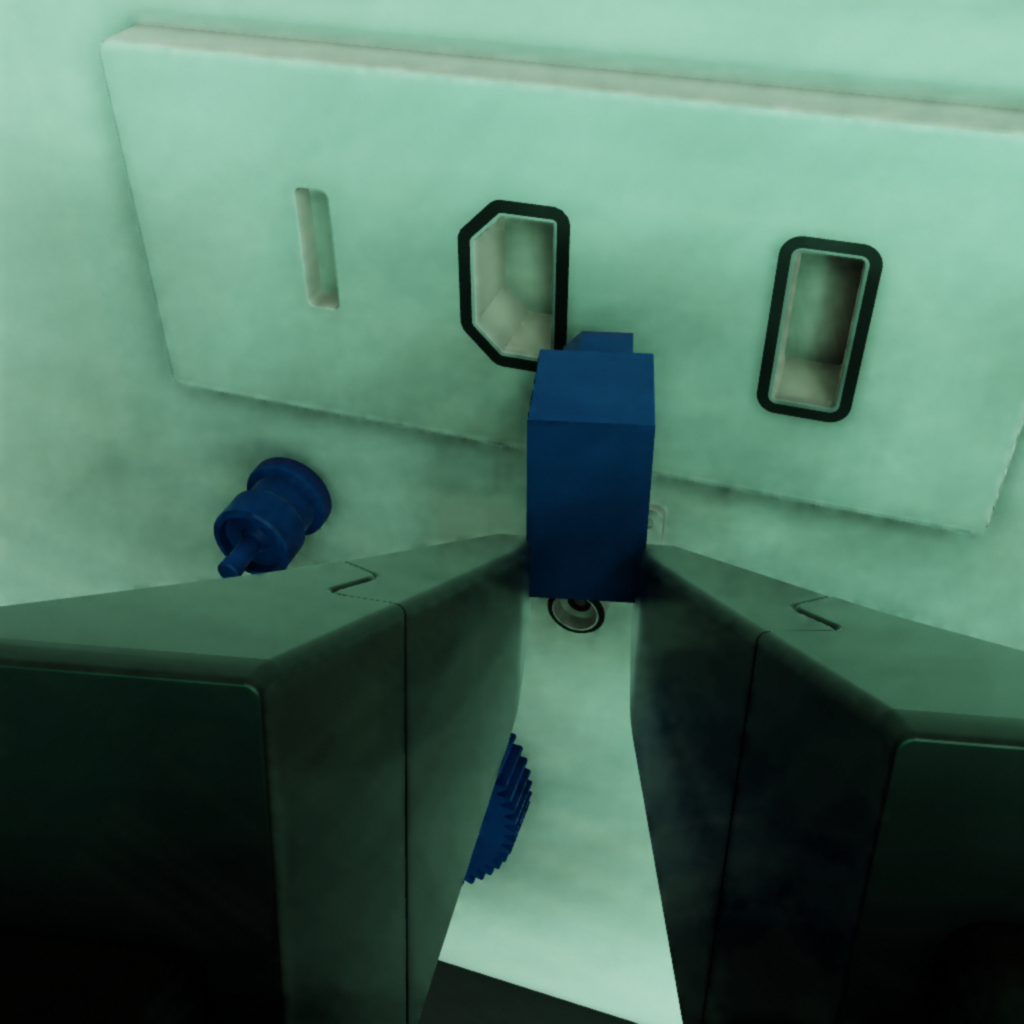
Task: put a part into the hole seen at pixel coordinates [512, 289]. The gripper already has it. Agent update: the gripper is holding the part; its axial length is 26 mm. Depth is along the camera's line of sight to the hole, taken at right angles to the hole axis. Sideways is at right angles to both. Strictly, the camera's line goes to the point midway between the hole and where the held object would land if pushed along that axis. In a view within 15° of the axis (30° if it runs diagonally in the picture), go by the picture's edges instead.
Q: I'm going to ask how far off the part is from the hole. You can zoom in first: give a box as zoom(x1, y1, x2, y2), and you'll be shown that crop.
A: zoom(400, 50, 960, 610)
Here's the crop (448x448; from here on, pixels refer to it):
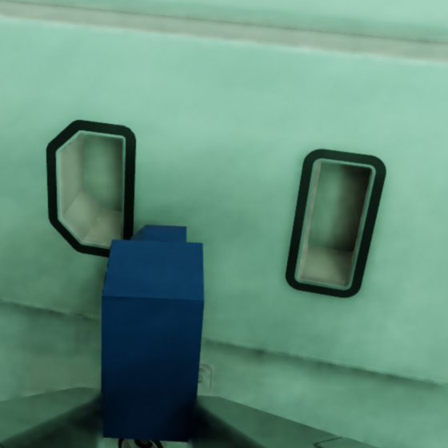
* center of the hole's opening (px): [90, 191]
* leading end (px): [156, 276]
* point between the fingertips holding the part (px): [156, 418]
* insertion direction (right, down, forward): [0.32, -0.59, 0.74]
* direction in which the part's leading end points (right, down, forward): [0.10, -0.54, 0.83]
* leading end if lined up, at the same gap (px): [69, 220]
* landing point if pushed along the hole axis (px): [172, 245]
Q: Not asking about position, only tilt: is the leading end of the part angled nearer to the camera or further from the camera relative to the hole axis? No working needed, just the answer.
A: further
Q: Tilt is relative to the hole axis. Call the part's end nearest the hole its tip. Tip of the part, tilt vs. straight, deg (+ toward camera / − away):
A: -11°
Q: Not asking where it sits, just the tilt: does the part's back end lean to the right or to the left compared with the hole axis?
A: right
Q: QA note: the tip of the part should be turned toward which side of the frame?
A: Right
